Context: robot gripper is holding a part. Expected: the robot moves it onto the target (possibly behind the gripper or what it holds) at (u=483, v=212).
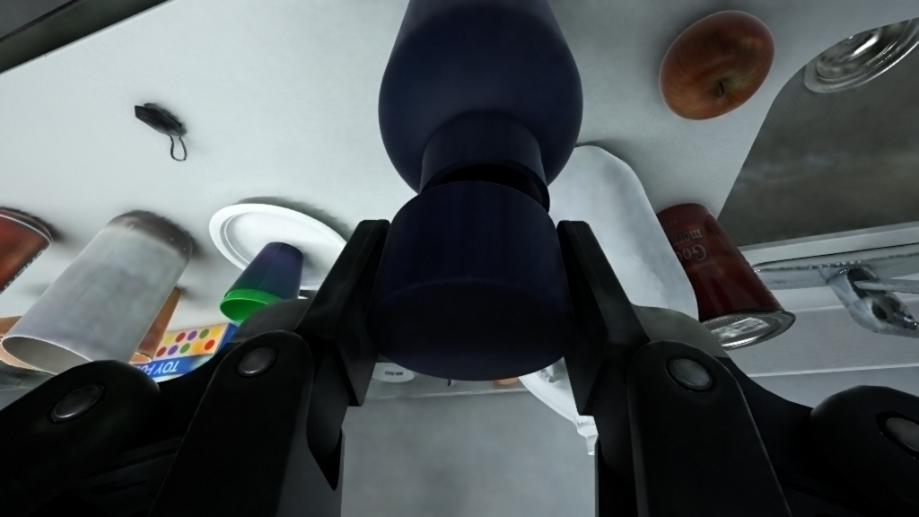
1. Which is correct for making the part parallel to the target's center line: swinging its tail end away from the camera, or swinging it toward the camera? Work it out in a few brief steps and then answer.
If it were straight, the part would be seen about 51° from end-on
It's seen about 47° from end-on
Its tail end leans 51 - 47 = 4° toward the camera, so its leading end points away from the camera
=> away

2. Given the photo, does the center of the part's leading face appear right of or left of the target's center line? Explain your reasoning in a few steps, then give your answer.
Leading end at (471, 248), target at (483, 212)
Gap along the axis ≈ 12.9 mm
Pushed straight on, it lands at (471, 213)
Its miss has a component of 12.0 px left
Scale that way ≈ 3.58 px/mm
Offset = 12.0 / 3.58 = 3.4 mm
=> left
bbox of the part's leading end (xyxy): [387, 178, 557, 296]
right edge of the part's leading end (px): (556, 247)
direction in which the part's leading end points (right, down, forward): [0.04, -0.75, 0.66]
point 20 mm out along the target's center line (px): (485, 271)
